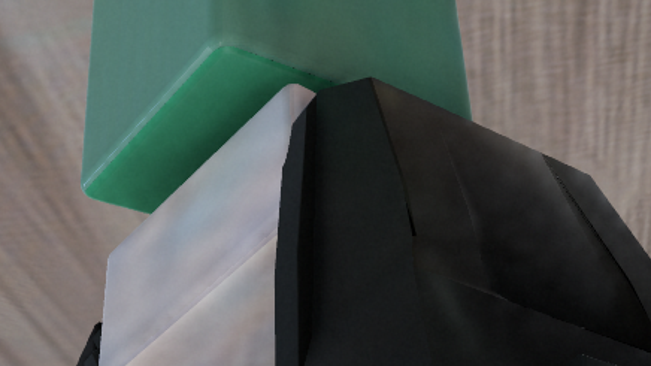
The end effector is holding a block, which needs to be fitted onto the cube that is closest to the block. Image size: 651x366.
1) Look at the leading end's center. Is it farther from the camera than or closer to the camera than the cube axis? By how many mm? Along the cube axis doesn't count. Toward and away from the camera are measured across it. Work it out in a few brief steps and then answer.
Leading end at [320, 230], cube at [276, 167]
Gap along the axis ≈ 6.0 mm
Pushed straight on, it lands at [316, 177]
Its miss has a component of 12.6 px farther from the camera
Scale that way ≈ 5.36 px/mm
Offset = 12.6 / 5.36 = 2.4 mm
So: 2.4 mm farther
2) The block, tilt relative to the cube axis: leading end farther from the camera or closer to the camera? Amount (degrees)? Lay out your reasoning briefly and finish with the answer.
If it were straight, the block would be seen about 61° from end-on
It's seen about 50° from end-on
Its rear end leans 61 - 50 = 11° closer to the camera, so its leading end points farther from the camera
So: 11° farther
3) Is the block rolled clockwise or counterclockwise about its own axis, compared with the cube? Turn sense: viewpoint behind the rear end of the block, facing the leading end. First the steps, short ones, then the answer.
Across its leading end, its midline runs from [190, 168] to [433, 284]
Matched to the cube, that would run from [181, 177] to [443, 276]
So it's rolled about 6° clockwise
So: clockwise
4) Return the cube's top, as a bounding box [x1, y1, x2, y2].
[70, 38, 487, 263]
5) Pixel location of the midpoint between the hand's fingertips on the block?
[309, 265]
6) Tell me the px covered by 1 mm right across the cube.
10.2
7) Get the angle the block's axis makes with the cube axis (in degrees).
11
